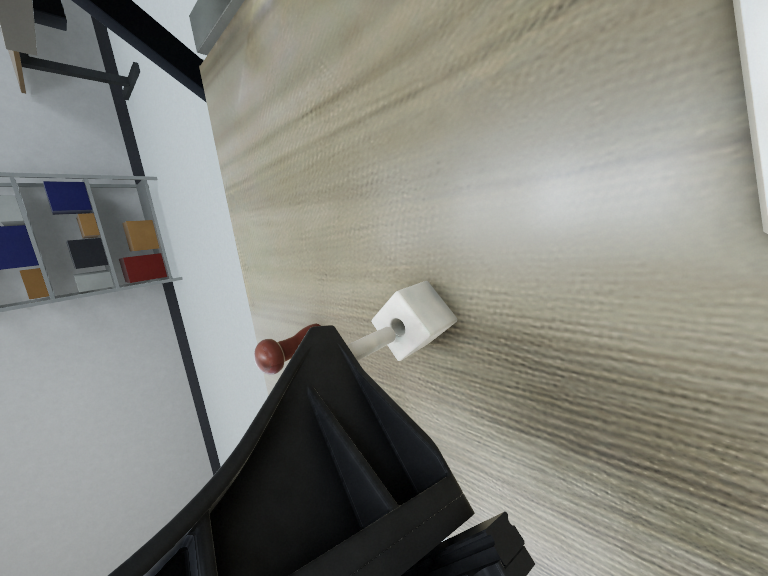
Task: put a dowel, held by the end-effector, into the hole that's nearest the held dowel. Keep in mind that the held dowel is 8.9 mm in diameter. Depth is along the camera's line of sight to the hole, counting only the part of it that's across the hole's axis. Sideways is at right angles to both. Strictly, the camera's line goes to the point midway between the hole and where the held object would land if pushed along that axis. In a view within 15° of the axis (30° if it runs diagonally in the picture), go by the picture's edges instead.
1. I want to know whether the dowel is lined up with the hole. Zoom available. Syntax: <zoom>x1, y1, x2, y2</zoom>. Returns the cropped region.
<zoom>330, 290, 430, 390</zoom>
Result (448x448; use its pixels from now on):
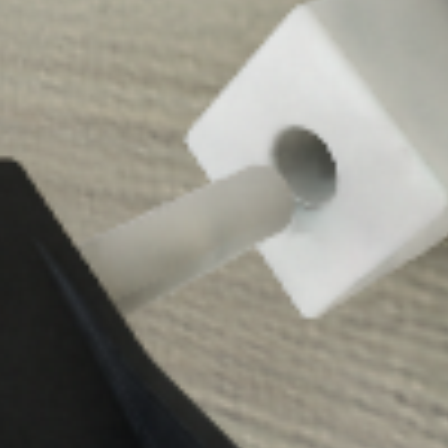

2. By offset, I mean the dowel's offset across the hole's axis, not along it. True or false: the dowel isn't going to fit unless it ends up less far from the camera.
True

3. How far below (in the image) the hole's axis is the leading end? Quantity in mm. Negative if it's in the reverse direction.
1.2

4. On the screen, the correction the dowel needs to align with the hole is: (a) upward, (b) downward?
(a) upward

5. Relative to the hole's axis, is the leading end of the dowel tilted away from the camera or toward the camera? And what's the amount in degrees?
6° away

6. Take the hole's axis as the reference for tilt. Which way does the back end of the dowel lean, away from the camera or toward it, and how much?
Toward the camera, 6 degrees.
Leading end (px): (265, 198)
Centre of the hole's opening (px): (301, 169)
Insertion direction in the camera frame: [0.67, -0.22, 0.71]
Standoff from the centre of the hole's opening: 2.6 mm
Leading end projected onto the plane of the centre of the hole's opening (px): (279, 191)
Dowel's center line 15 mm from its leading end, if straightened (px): (177, 242)
